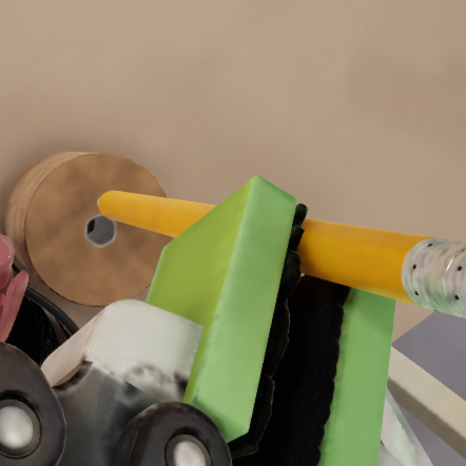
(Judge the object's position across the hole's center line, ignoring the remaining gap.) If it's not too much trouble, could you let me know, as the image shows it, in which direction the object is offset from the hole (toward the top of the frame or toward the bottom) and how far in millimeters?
Toward the top of the frame, 8 mm
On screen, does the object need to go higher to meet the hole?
No
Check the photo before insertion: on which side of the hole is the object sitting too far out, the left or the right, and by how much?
The left, 2 mm
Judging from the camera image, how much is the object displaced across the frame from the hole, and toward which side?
2 mm toward the left
